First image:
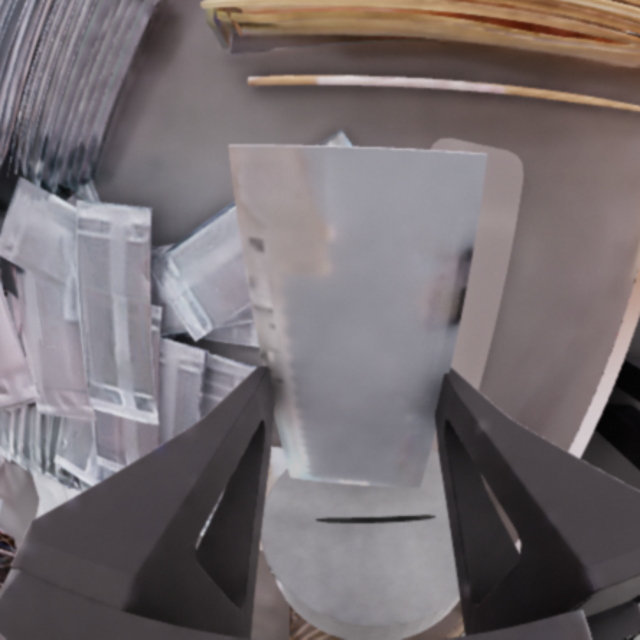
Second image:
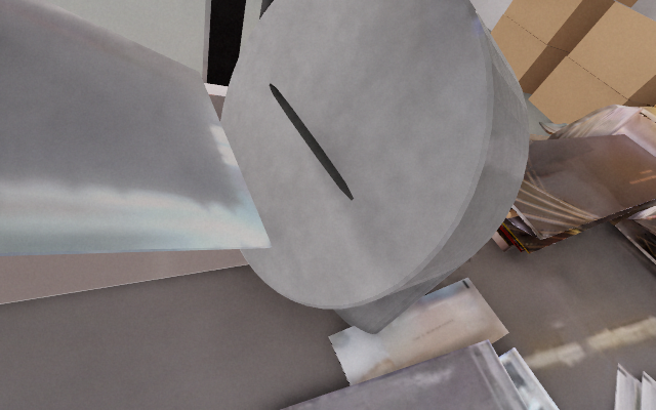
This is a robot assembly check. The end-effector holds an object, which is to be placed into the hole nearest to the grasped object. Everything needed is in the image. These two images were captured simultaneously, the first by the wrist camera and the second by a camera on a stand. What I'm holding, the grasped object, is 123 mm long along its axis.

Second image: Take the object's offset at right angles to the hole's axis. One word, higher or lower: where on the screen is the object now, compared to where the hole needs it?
lower
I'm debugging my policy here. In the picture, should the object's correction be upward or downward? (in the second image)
Upward
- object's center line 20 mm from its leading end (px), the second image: [122, 117]
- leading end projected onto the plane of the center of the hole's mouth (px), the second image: [315, 162]
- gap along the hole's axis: 26.1 mm
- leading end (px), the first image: [354, 483]
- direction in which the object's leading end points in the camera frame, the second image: [0.59, 0.09, 0.81]
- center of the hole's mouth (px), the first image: [376, 520]
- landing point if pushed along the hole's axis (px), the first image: [354, 515]
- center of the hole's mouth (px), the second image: [306, 134]
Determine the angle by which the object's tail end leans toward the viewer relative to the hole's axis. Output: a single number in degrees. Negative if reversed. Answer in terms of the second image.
4
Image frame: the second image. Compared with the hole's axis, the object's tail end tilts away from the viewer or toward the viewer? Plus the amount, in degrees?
4 degrees toward
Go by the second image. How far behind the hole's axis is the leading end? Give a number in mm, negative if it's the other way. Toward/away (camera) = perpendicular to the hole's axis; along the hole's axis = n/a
-5.9
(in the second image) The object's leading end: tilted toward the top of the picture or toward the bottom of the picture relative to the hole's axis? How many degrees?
5 degrees down
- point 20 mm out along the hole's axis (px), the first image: [378, 497]
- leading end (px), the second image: [229, 147]
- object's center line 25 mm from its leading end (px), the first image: [354, 451]
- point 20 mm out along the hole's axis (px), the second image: [244, 118]
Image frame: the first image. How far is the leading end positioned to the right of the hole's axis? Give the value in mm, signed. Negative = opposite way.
-8.8
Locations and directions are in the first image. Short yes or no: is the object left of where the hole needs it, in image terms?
Yes
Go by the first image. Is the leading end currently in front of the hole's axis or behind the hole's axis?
behind
